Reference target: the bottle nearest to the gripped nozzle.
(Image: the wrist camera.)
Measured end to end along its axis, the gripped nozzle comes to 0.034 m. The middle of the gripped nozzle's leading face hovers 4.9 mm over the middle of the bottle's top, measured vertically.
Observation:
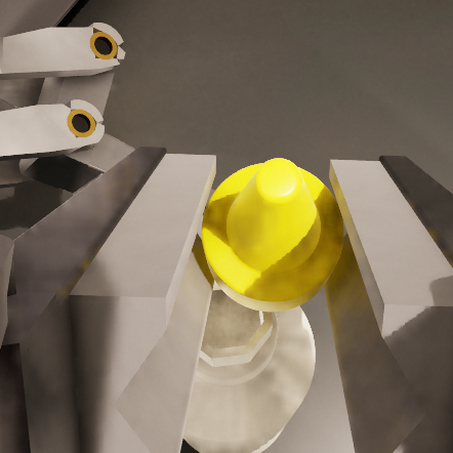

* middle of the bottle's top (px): (224, 310)
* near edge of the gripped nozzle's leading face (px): (267, 312)
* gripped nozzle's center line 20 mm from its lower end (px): (275, 213)
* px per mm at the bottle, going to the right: 6.4
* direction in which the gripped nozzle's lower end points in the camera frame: [-0.04, 0.12, 0.99]
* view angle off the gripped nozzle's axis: 13°
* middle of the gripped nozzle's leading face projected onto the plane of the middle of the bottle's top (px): (269, 257)
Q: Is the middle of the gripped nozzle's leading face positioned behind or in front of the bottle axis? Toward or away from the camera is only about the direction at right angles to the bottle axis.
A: behind
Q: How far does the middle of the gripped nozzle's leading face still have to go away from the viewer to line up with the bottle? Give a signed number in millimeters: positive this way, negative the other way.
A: -9
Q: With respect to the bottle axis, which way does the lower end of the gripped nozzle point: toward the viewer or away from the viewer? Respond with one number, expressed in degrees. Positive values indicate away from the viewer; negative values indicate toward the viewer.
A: +5
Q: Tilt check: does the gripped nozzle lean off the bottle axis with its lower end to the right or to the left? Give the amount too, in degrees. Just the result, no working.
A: 1° right
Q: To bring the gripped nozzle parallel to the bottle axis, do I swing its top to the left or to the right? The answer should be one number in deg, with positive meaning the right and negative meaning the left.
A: +1
